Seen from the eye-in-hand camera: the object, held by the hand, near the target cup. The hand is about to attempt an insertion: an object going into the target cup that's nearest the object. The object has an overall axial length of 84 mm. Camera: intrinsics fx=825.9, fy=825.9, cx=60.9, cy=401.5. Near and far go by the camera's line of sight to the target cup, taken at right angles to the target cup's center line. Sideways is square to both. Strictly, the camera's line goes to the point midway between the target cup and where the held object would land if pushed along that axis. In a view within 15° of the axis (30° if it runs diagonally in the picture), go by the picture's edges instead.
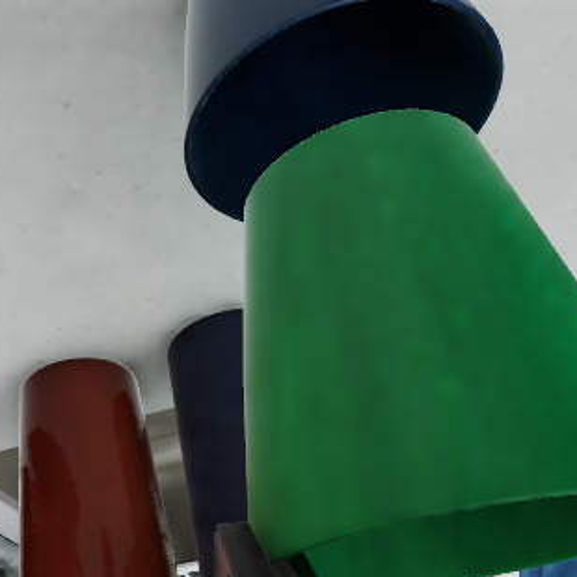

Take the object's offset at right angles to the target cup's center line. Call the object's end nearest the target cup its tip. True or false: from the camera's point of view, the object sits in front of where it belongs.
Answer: True
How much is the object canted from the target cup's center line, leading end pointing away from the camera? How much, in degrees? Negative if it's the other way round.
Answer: -5
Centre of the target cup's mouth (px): (337, 129)
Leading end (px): (356, 189)
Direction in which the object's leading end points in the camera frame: [-0.10, -0.92, 0.39]
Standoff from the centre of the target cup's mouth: 33.1 mm
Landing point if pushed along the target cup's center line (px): (324, 86)
